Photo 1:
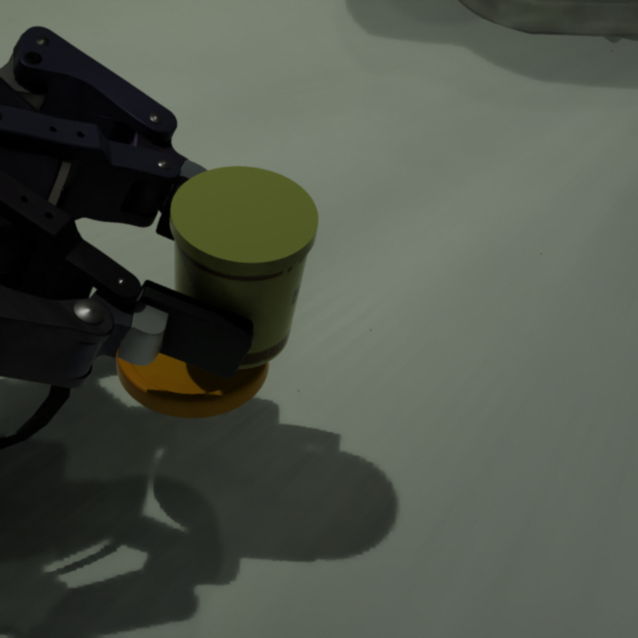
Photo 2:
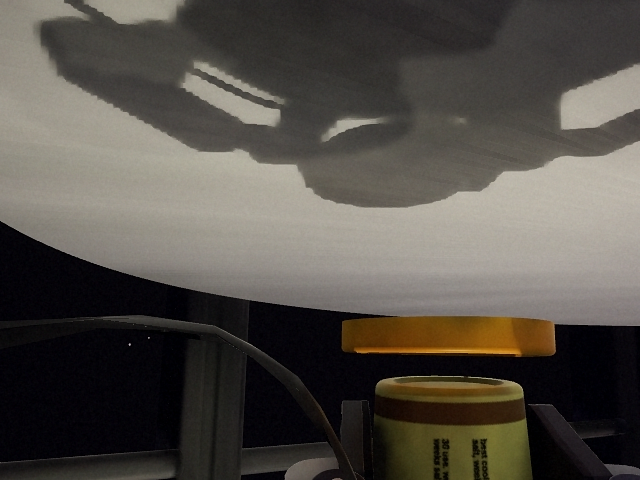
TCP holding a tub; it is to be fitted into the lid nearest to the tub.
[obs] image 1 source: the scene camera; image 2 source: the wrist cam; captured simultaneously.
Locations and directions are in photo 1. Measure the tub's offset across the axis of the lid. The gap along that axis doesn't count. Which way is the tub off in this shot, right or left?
It's off to the right.
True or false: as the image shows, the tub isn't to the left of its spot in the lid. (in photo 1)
True
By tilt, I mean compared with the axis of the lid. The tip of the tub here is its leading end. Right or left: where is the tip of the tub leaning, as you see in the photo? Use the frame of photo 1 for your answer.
left
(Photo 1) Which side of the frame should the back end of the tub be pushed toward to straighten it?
Left
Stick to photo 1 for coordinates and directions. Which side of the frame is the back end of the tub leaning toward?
Right
